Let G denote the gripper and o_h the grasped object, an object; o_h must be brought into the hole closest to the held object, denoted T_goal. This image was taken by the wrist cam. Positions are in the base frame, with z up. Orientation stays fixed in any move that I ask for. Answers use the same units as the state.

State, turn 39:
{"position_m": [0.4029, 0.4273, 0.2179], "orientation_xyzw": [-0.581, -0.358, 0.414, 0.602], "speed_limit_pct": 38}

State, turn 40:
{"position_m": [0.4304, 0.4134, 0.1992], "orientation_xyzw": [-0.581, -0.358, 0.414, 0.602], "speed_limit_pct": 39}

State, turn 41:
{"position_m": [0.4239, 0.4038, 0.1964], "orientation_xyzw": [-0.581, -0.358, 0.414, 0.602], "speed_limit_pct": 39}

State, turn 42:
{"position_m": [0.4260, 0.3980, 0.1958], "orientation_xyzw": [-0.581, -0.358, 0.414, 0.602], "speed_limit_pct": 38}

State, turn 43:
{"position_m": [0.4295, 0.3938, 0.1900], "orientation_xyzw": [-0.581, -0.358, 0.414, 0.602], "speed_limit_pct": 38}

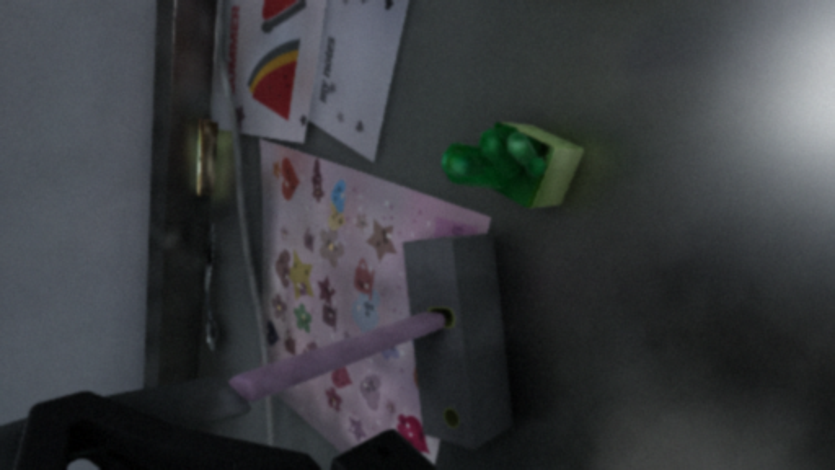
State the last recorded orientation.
[-0.581, -0.358, 0.414, 0.602]
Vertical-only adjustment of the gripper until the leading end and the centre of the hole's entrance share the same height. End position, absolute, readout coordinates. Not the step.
[0.4295, 0.3938, 0.1881]
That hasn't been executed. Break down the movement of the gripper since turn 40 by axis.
[-0.0009, -0.0196, -0.0092]
